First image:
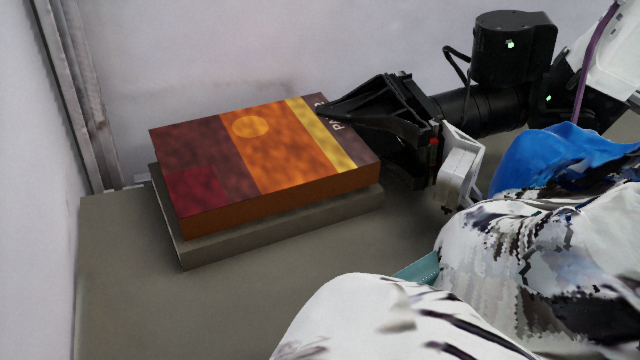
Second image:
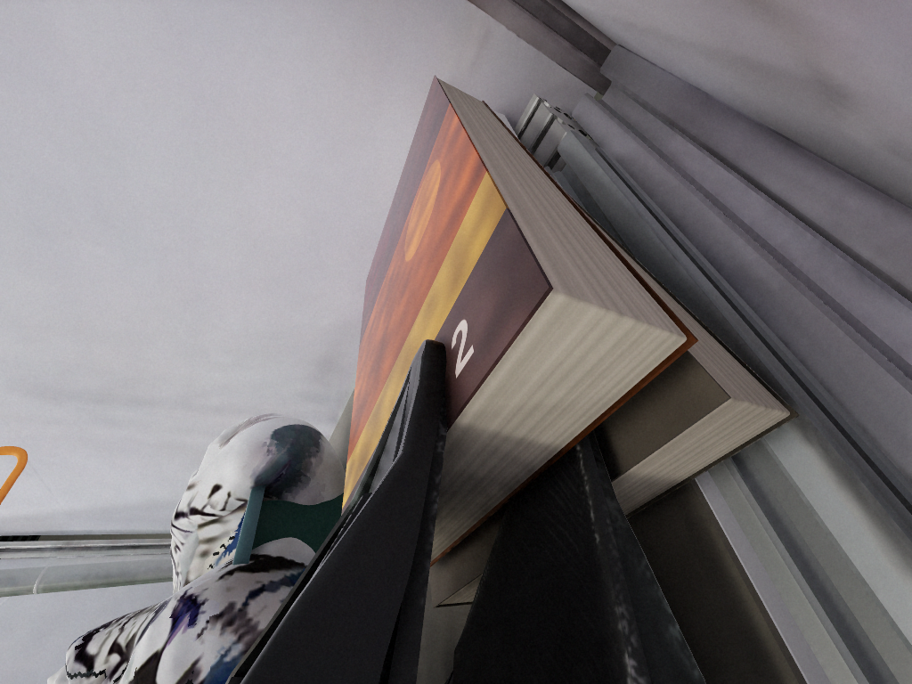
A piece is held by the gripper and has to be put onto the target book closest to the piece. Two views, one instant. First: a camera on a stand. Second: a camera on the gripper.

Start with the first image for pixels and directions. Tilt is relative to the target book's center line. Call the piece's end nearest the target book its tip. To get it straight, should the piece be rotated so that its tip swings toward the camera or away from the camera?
Toward the camera
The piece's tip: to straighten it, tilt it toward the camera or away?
Toward, by 2°.
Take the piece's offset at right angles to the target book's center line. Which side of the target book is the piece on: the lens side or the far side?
the far side
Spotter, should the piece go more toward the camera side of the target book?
Yes
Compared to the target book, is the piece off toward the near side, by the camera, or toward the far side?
Toward the far side, 7.5 mm.
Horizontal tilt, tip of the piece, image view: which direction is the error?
Right
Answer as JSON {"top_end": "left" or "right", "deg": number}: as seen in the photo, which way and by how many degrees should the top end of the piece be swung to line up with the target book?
{"top_end": "right", "deg": 2}
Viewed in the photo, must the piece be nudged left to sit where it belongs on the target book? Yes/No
No
